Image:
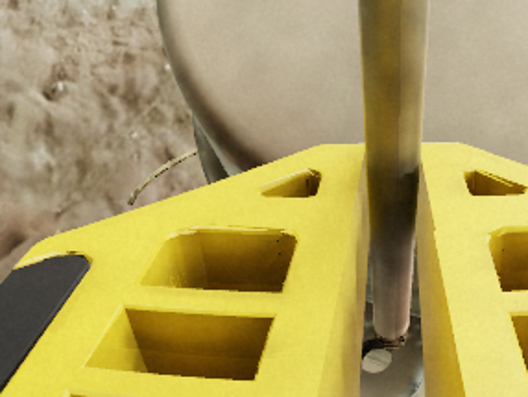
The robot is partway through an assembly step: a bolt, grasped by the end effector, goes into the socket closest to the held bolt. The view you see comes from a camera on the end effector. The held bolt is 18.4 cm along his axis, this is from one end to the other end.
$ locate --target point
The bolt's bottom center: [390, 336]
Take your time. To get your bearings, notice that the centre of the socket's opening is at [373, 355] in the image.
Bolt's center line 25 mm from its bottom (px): [391, 288]
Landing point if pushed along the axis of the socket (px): [393, 343]
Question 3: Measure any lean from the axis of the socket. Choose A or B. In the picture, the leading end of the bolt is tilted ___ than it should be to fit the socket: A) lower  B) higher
A
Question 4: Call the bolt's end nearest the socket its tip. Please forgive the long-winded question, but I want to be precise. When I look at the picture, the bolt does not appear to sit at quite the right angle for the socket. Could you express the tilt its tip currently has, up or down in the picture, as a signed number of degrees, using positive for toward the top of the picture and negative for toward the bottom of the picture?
-4.7°
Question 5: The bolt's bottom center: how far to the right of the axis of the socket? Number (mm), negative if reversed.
+3.4
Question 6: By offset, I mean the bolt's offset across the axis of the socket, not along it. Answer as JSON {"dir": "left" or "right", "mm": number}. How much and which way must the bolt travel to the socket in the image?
{"dir": "left", "mm": 3.4}
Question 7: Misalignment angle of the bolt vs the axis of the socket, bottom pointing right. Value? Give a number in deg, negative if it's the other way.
-4.4
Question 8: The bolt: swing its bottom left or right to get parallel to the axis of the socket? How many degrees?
4.4 deg right
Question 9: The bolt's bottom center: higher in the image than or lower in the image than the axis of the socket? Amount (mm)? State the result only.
2.1 mm higher
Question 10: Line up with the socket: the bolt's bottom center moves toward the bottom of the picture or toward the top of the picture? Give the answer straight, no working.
Down
